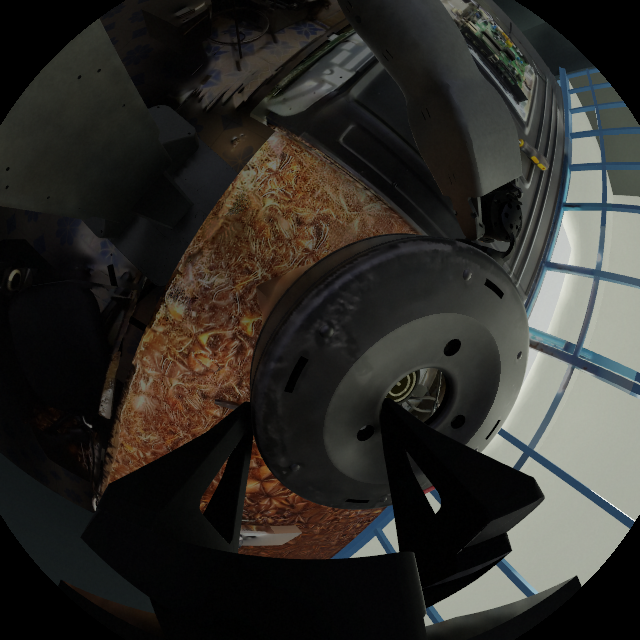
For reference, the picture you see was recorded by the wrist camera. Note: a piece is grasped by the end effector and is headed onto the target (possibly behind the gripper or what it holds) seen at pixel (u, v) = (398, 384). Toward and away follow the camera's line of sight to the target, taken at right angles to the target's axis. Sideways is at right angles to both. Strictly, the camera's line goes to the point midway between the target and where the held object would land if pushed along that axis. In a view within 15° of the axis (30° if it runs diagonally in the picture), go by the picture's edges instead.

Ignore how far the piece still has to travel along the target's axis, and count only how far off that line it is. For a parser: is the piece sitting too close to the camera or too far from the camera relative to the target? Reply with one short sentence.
It is too close to the camera.
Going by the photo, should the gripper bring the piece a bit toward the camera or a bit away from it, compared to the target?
A bit away from the camera, 14 mm.
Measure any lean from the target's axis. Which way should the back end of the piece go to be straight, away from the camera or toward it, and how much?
Away from the camera, 5 degrees.
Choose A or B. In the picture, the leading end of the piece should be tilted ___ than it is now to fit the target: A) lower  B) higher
A
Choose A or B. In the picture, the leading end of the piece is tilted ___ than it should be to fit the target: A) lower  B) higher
B
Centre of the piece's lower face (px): (398, 383)
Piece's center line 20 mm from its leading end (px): (416, 403)
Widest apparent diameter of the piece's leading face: 271 px
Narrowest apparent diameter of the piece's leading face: 220 px
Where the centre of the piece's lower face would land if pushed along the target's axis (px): (385, 373)
